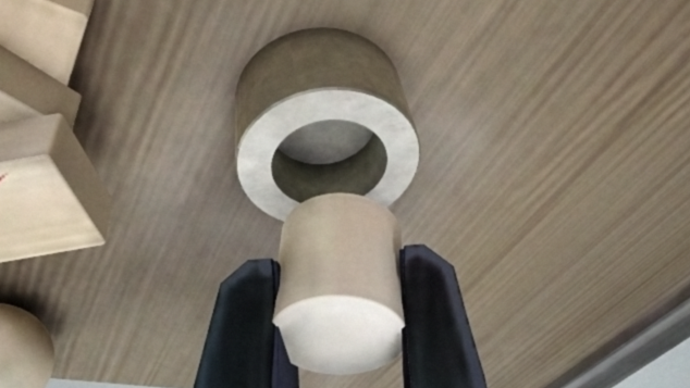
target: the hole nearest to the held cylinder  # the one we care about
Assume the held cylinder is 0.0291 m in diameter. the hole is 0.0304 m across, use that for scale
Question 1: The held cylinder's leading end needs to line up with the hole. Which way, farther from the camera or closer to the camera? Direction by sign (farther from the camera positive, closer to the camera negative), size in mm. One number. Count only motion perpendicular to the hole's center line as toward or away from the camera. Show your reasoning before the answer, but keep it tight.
Leading end at [341, 235], hole at [329, 166]
Gap along the axis ≈ 20.3 mm
Pushed straight in, it lands at [332, 179]
Its miss has a component of 13.4 px farther from the camera
Scale that way ≈ 2.77 px/mm
Offset = 13.4 / 2.77 = 4.8 mm
Answer: -4.8
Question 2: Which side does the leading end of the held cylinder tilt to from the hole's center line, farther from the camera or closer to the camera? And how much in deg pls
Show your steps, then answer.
Leading end at [341, 235]
20 mm back along its center line: [339, 301]
If it were straight, that would be at [352, 303]
The difference has a component of 2.8 px closer to the camera
At about 2.57 px/mm, that's 2.8 / 2.57 = 1.1 mm
Its back end leans asin(1.1 / 20) = 3° that way, so its leading end points farther from the camera
Answer: 3° farther
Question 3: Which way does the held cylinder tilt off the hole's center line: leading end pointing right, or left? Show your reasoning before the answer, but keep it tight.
Leading end at [341, 235]
20 mm back along its center line: [339, 301]
If it were straight, that would be at [352, 303]
The difference has a component of 12.7 px left
At about 4.52 px/mm, that's 12.7 / 4.52 = 2.8 mm
Its back end leans asin(2.8 / 20) = 8° that way, so its leading end points right
Answer: Right
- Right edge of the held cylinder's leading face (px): [401, 232]
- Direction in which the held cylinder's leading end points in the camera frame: [0.00, -0.70, 0.71]
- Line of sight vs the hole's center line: 43°
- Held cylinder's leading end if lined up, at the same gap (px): [339, 223]
